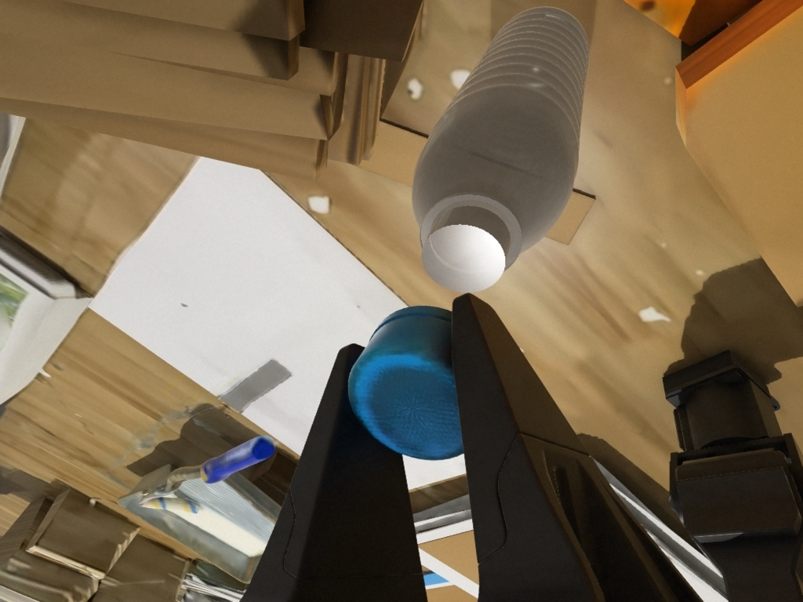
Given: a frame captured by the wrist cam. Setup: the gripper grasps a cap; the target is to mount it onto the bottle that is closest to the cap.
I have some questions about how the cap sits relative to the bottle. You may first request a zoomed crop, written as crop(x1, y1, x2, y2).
crop(270, 160, 600, 490)
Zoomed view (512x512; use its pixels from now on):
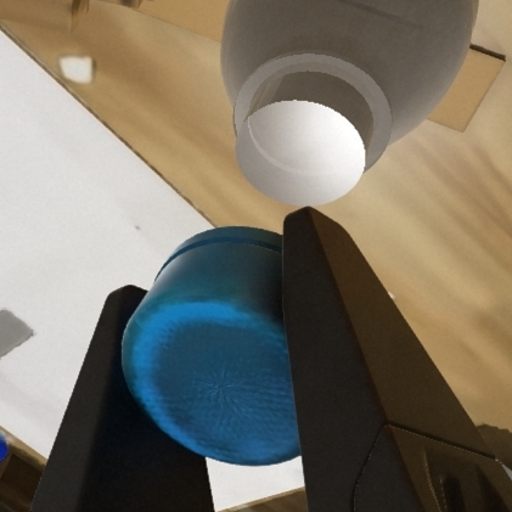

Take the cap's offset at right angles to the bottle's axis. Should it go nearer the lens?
No

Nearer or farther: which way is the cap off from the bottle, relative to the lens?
Nearer

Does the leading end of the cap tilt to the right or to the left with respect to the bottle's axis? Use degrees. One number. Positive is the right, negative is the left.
7

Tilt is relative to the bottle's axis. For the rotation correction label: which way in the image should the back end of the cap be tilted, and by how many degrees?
Right, 7°

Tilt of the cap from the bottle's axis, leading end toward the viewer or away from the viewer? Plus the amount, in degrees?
Away, 9 degrees

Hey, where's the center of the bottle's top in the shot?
[298, 156]

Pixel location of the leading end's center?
[255, 316]

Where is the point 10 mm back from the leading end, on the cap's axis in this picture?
[235, 358]

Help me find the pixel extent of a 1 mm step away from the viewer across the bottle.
4.0

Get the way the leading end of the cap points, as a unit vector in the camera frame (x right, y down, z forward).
[0.33, -0.49, 0.81]

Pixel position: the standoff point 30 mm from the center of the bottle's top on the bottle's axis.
[272, 258]

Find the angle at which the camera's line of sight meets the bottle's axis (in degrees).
37 degrees

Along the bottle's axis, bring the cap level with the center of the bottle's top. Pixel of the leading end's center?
[301, 137]
